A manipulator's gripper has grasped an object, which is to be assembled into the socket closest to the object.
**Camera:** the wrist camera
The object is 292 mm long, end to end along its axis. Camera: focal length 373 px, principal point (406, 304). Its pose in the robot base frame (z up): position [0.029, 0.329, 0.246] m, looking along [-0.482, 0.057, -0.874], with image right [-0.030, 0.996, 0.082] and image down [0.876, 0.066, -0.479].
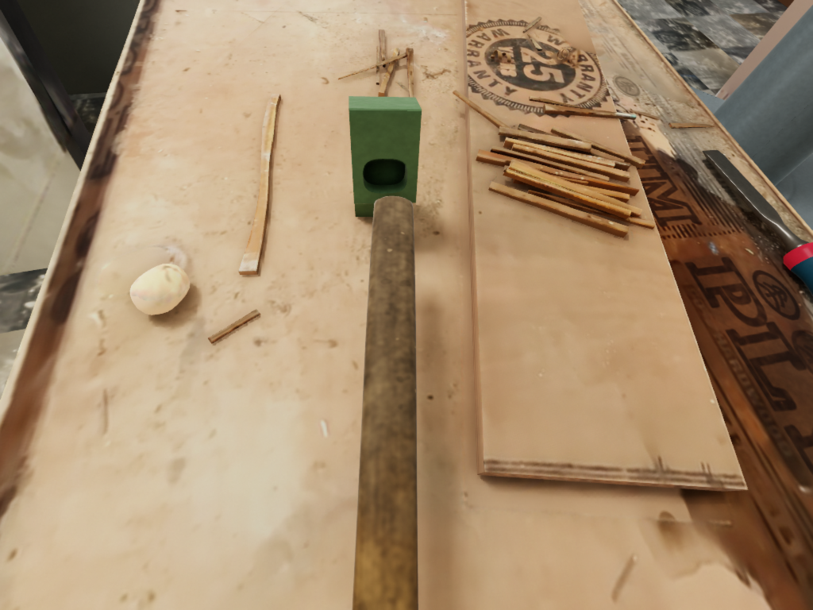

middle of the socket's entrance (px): (385, 176)
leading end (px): (393, 204)
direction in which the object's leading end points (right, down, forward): [0.00, -0.87, 0.49]
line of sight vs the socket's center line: 23 degrees
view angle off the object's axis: 45 degrees
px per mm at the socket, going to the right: 1.5
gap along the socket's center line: 34 mm
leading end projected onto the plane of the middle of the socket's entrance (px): (389, 181)

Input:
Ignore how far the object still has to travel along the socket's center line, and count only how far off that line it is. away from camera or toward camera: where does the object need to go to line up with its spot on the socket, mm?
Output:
toward camera, 4 mm

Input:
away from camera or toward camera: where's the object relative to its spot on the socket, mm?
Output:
away from camera, 4 mm

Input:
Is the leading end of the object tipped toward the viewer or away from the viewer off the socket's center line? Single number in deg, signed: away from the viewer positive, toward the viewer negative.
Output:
-18

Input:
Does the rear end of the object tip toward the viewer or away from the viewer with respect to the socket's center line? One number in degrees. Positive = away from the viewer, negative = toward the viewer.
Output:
18

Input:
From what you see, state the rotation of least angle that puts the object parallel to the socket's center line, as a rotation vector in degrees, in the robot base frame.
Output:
[1, -19, 5]

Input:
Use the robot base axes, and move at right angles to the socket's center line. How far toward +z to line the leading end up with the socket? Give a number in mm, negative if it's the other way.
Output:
3

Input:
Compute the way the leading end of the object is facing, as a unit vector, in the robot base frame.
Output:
[-1.00, -0.03, -0.02]

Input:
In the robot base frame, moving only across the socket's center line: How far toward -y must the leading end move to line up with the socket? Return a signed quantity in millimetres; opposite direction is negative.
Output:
3

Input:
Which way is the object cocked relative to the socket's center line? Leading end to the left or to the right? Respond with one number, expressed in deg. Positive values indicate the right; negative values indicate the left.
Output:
9

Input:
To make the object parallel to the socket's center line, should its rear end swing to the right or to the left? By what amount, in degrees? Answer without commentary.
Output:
right, 9 degrees
